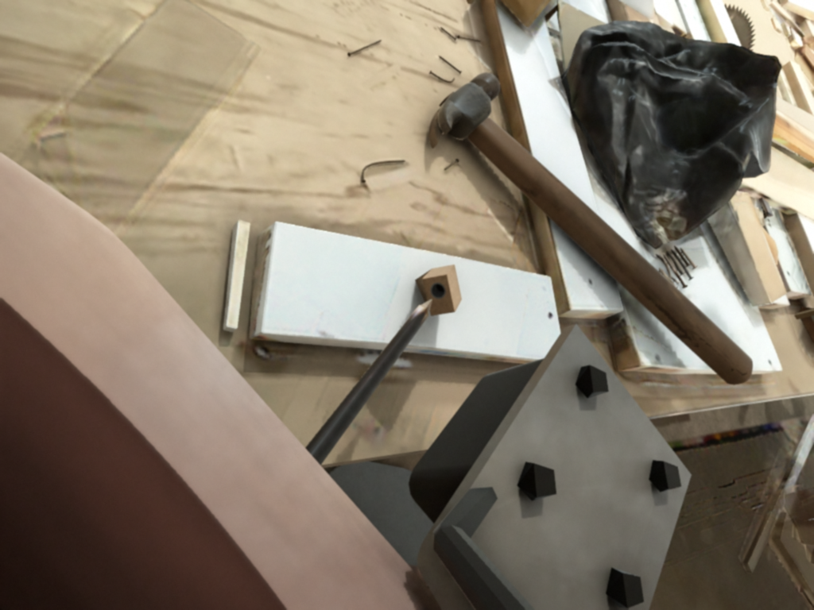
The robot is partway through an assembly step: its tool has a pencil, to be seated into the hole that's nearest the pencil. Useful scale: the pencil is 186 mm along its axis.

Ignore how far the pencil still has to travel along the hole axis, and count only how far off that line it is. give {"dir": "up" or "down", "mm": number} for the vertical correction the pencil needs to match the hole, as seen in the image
{"dir": "up", "mm": 3}

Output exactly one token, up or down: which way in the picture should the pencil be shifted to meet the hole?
up

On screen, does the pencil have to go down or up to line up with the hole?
Up

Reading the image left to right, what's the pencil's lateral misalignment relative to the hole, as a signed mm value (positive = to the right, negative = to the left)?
-2 mm

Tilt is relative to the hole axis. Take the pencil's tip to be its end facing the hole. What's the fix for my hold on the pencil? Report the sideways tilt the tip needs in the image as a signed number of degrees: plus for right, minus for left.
-8°

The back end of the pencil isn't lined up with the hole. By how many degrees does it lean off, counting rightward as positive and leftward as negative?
-8°

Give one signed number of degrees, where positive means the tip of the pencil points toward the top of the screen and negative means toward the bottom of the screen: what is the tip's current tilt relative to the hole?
10

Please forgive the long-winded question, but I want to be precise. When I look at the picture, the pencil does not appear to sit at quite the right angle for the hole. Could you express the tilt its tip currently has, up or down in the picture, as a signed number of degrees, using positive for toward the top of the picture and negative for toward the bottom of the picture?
+10°

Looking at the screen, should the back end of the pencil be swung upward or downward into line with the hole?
upward
